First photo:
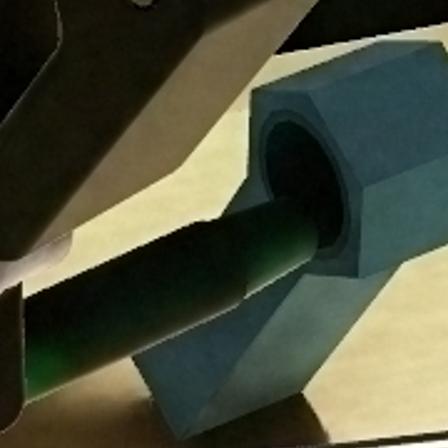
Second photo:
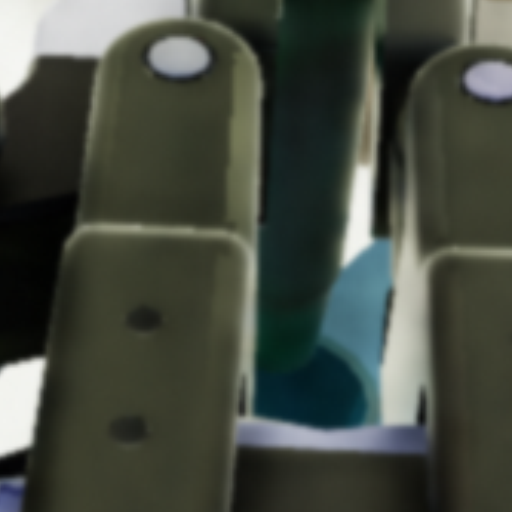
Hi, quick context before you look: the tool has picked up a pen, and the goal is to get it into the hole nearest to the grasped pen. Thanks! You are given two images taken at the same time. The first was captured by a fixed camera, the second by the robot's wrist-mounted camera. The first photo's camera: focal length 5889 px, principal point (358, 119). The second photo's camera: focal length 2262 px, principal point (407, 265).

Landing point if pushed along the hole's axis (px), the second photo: (270, 364)
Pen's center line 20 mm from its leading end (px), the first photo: (178, 281)
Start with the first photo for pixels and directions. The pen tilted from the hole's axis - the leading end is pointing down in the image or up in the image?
Up
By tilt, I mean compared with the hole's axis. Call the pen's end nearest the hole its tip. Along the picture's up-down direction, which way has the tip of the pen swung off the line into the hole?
Upward
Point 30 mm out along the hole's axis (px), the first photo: (106, 261)
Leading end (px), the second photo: (277, 343)
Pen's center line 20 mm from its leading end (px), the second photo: (291, 221)
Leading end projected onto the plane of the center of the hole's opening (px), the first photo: (316, 219)
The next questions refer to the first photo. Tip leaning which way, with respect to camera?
Away from the camera.
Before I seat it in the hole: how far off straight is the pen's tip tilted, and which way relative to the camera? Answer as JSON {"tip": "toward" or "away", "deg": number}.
{"tip": "away", "deg": 9}
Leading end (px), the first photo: (294, 228)
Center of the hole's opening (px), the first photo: (304, 184)
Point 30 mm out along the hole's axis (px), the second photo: (360, 202)
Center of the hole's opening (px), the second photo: (293, 393)
